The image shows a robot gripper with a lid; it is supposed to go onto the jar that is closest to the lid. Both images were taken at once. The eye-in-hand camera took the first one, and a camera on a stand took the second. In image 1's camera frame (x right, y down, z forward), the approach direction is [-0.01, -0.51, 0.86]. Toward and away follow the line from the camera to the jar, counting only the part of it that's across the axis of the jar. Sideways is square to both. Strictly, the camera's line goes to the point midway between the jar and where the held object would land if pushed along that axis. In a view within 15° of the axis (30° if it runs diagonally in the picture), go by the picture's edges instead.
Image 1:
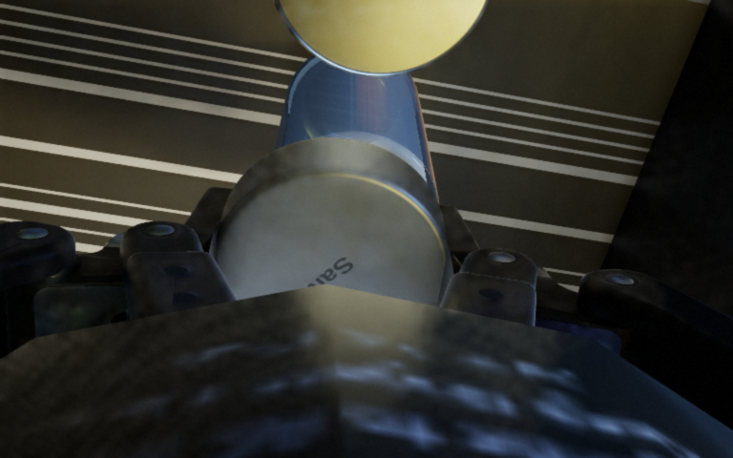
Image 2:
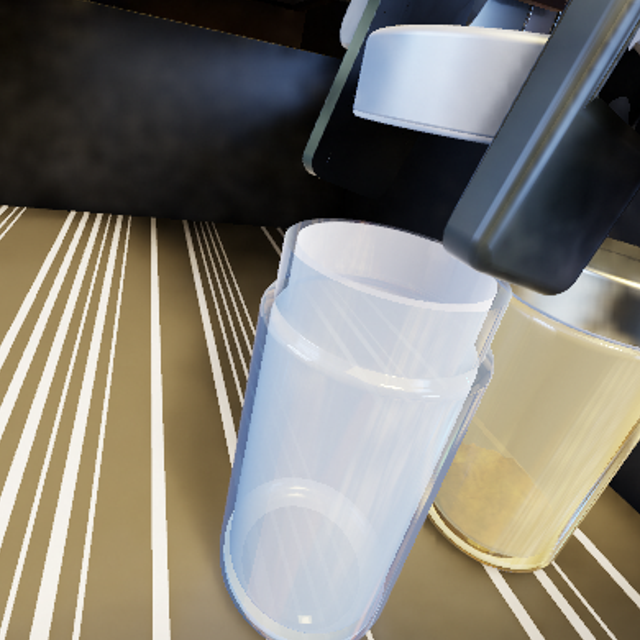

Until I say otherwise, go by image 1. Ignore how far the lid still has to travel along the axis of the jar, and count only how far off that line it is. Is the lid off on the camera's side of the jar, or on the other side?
the camera's side
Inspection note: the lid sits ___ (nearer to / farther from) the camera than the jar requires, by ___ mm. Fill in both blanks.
Nearer to, 14 mm
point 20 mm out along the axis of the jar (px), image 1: (351, 261)
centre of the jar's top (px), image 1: (351, 216)
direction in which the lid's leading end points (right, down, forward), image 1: [-0.01, -0.53, 0.85]
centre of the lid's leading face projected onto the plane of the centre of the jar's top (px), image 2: (419, 297)
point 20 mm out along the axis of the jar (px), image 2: (408, 208)
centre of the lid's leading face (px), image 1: (333, 237)
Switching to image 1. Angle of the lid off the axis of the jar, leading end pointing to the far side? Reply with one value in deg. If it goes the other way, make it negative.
-1
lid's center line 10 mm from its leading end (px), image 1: (331, 265)
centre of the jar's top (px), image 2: (377, 311)
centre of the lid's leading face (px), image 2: (475, 134)
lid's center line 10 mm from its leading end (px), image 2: (495, 72)
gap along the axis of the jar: 33 mm
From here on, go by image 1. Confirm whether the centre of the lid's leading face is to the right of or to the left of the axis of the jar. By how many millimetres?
left, 4 mm
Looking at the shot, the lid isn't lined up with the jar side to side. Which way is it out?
Left
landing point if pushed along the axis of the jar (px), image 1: (336, 164)
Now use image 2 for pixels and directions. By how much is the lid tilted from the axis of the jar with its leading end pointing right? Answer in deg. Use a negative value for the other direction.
1
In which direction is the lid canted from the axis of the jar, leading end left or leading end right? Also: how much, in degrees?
right, 1 deg
